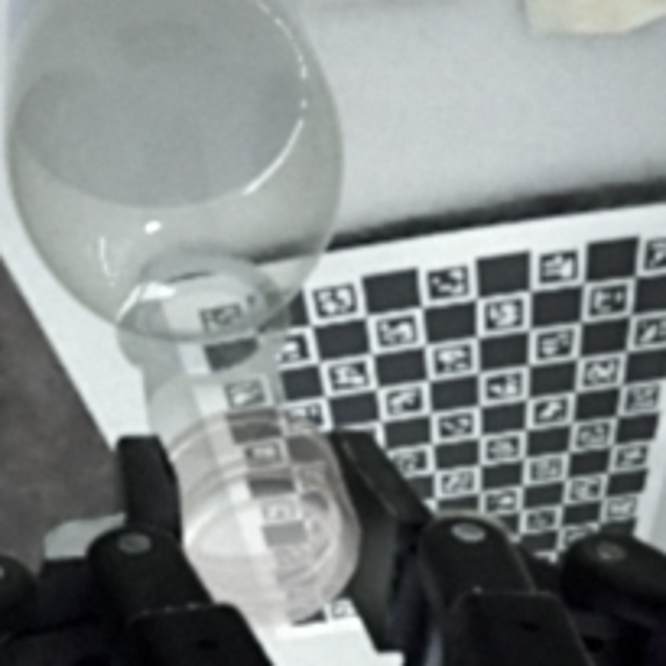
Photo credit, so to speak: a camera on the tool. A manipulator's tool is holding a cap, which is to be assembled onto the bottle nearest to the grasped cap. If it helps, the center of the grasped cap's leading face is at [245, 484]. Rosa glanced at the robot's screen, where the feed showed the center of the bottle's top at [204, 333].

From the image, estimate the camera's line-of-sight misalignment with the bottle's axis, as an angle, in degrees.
45
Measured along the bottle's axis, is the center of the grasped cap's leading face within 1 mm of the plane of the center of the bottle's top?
No
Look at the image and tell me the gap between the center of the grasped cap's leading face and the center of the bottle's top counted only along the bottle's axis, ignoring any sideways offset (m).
0.0296
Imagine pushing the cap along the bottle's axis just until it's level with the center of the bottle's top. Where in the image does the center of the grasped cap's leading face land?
[224, 354]
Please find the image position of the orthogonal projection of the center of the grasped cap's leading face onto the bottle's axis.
[223, 464]
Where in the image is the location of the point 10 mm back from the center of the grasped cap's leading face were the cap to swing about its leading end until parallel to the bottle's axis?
[252, 535]
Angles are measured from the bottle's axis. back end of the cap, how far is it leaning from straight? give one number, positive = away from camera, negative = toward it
-15°
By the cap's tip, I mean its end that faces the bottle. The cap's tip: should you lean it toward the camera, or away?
toward
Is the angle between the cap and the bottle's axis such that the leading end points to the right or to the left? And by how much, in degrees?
4° left
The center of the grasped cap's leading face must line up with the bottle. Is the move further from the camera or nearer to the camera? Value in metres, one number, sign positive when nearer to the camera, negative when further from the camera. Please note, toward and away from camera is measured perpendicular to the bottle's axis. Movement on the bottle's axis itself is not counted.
0.0061
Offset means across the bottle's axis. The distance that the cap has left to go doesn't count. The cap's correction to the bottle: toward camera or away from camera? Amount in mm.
Toward camera, 6.1 mm.
